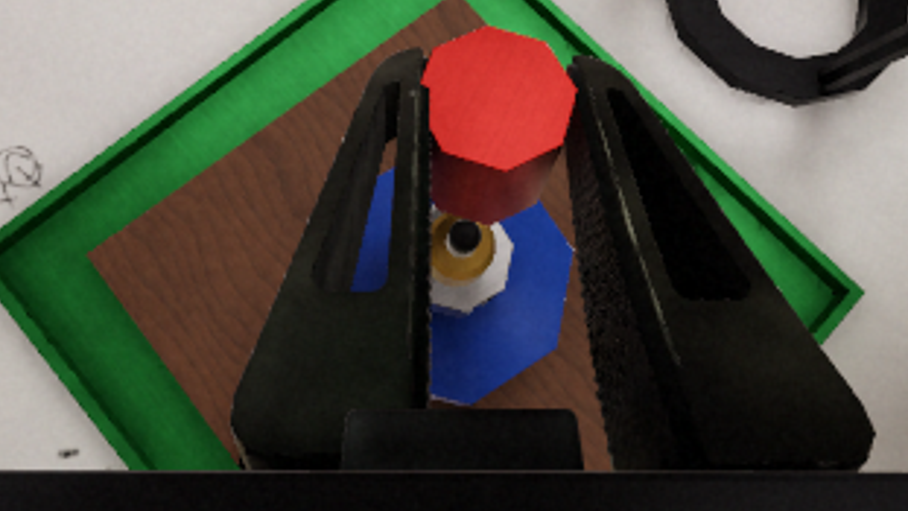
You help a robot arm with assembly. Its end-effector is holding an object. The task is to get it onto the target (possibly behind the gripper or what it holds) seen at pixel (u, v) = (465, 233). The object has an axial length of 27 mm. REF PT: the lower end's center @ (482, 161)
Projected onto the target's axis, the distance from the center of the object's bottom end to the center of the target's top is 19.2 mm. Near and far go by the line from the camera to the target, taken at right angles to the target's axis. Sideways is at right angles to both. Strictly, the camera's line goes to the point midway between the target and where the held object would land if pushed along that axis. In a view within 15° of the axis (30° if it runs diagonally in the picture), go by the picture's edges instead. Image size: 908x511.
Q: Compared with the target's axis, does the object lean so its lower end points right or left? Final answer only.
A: right
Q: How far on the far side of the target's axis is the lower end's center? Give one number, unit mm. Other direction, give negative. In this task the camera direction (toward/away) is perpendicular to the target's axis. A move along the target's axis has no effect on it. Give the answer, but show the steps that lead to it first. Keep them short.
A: Lower end at (482, 161), target at (465, 233)
Gap along the axis ≈ 19.2 mm
Pushed straight on, it lands at (470, 189)
Its miss has a component of 41.7 px away from the camera
Scale that way ≈ 4.53 px/mm
Offset = 41.7 / 4.53 = 9.2 mm
=> +9.2
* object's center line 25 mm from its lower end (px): (495, 100)
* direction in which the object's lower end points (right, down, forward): [-0.02, 0.39, 0.92]
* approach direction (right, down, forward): [-0.07, 0.32, 0.95]
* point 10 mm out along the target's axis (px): (471, 222)
